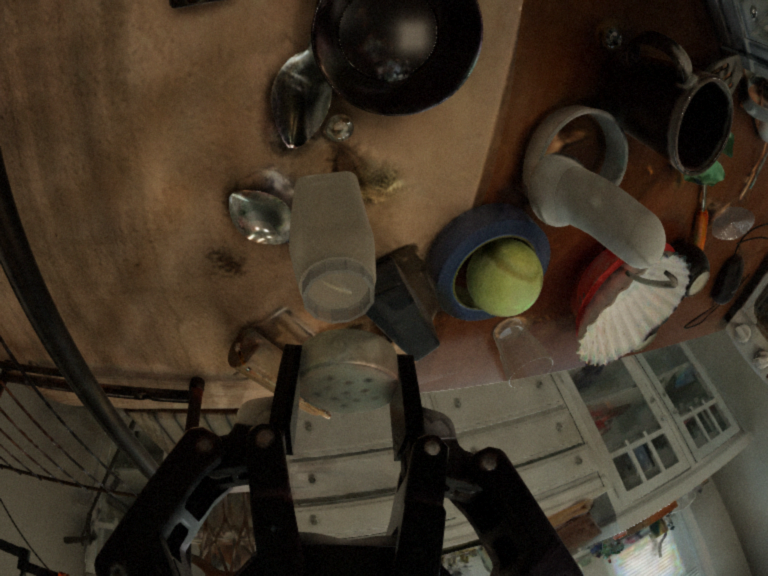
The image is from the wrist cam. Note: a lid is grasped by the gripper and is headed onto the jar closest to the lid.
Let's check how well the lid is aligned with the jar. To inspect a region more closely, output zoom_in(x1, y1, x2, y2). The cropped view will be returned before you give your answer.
zoom_in(260, 220, 480, 440)
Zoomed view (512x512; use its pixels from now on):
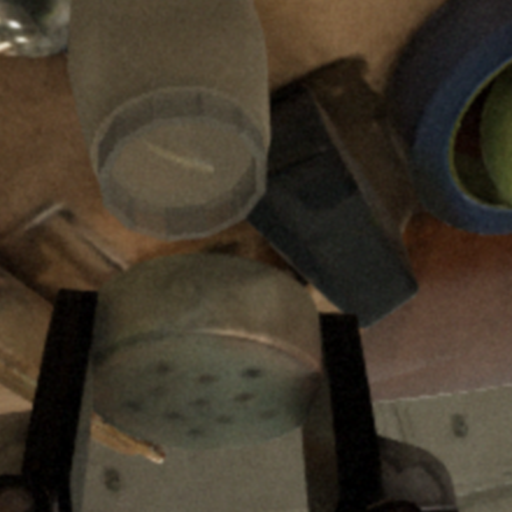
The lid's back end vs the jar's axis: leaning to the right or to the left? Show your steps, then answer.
Leading end at (203, 322)
10 mm back along its center line: (202, 370)
If it were straight, that would be at (210, 368)
The difference has a component of 7.7 px to the left
At about 5.91 px/mm, that's 7.7 / 5.91 = 1.3 mm
Its back end leans asin(1.3 / 10) = 7° that way, so its leading end points to the right
Answer: Left
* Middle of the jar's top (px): (183, 182)
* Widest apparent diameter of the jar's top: 168 px
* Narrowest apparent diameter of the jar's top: 124 px
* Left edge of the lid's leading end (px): (89, 325)
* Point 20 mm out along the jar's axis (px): (193, 254)
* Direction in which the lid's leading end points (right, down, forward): [-0.05, -0.68, 0.73]
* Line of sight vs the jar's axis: 43 deg
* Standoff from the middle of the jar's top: 36.5 mm
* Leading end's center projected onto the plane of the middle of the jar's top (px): (184, 182)
